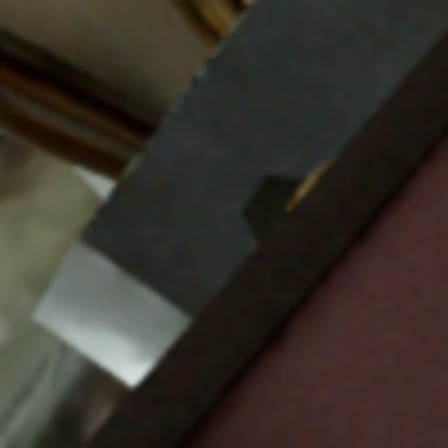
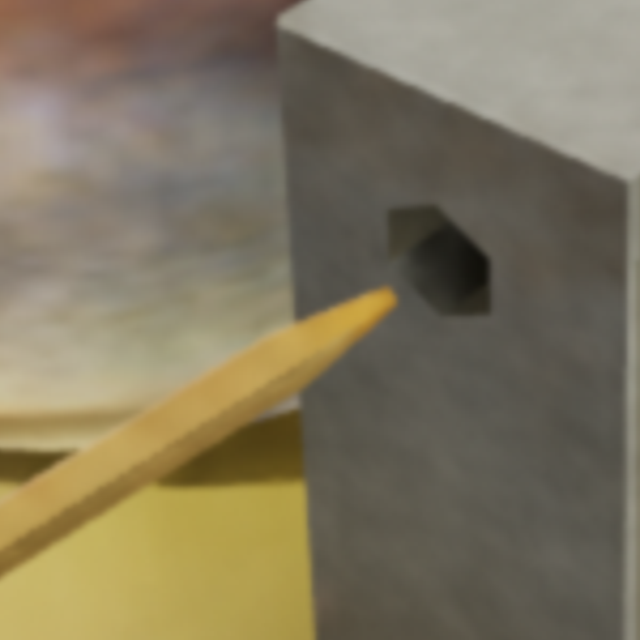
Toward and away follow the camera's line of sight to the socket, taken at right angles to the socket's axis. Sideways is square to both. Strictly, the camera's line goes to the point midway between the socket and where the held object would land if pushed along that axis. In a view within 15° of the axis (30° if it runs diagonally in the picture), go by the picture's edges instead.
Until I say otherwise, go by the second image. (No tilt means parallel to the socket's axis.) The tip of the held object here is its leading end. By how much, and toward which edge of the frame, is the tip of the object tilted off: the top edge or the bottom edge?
2° toward the bottom edge

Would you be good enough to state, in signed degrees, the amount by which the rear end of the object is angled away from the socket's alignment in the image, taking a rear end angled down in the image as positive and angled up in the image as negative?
-2°

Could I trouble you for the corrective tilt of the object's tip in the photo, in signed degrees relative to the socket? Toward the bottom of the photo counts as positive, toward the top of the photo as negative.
-2°

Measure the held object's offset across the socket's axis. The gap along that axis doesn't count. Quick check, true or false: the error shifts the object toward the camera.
True

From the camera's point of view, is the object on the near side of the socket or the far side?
The near side.

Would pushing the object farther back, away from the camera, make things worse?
No

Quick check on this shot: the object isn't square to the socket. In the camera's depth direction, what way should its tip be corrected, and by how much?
Away from the camera, 3°

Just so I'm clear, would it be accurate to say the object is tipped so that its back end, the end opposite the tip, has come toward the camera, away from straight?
No

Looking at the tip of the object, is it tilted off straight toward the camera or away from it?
Toward
